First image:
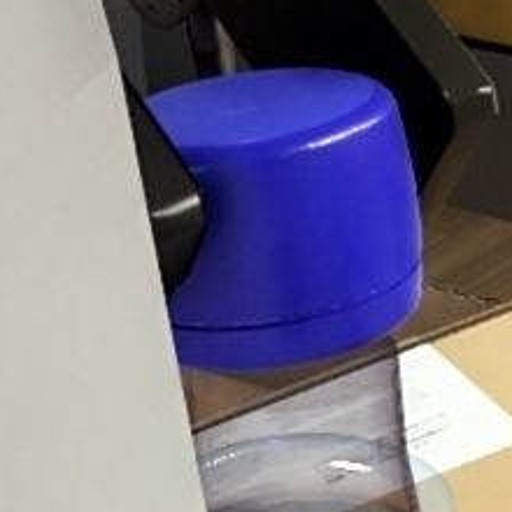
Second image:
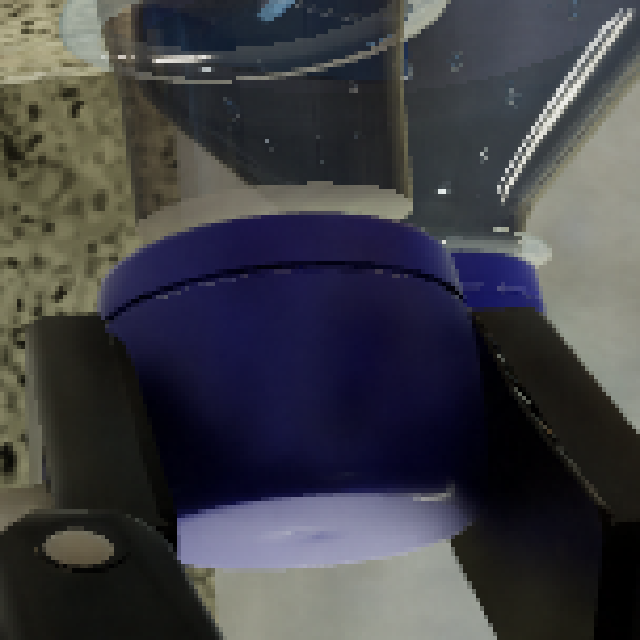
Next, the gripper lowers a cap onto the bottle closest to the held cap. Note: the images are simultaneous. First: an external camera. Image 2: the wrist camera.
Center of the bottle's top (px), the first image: [287, 357]
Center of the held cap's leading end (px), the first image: [278, 316]
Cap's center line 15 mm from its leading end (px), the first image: [255, 173]
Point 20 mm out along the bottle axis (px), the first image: [274, 173]
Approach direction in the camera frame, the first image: [0.03, 0.86, 0.52]
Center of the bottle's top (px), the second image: [272, 221]
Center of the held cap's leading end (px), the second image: [271, 275]
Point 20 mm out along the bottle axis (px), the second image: [296, 459]
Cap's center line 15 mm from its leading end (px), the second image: [292, 450]
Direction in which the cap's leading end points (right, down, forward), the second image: [-0.02, -0.91, 0.41]
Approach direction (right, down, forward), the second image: [-0.04, -0.96, 0.28]
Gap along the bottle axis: 4.7 mm
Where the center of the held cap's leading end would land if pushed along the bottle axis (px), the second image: [265, 221]
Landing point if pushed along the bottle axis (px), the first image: [281, 358]

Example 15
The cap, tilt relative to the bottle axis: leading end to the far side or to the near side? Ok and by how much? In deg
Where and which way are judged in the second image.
7° to the far side

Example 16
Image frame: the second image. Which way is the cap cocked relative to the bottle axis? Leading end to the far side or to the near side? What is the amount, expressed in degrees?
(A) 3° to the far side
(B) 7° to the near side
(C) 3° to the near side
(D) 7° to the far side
D

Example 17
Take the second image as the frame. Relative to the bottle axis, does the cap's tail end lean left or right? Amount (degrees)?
1° right
